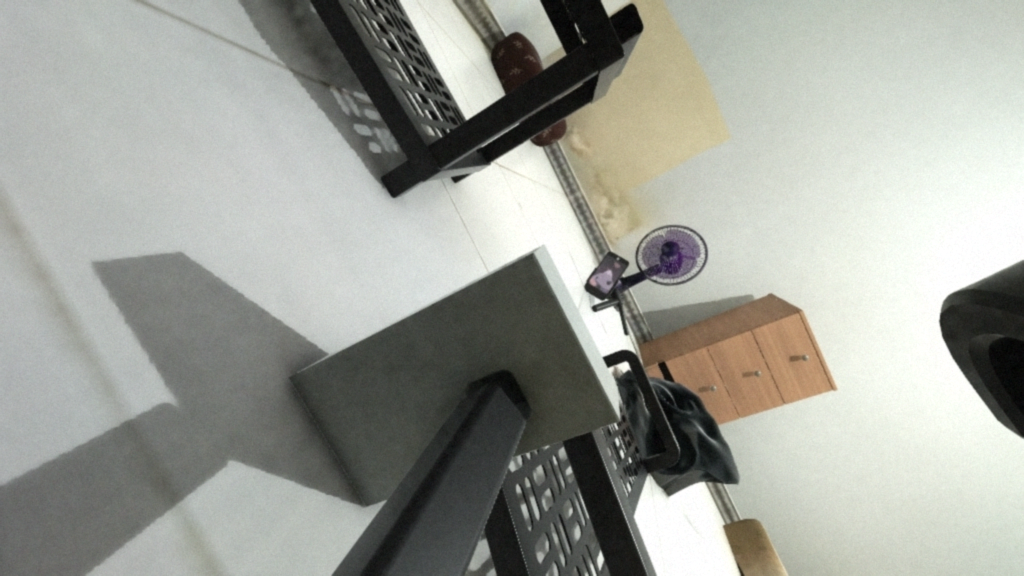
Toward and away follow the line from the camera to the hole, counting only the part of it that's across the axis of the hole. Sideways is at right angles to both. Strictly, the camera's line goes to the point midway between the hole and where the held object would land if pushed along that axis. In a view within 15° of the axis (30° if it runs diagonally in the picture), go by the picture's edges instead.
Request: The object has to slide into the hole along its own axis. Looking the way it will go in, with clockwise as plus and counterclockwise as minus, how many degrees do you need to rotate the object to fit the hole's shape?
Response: +11°

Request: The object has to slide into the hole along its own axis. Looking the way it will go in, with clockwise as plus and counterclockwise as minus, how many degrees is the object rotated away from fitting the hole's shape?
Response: -11°

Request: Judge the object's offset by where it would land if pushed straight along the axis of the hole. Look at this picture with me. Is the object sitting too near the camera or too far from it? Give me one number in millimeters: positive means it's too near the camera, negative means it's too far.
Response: +2 mm

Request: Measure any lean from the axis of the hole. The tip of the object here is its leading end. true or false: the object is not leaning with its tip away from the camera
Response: true
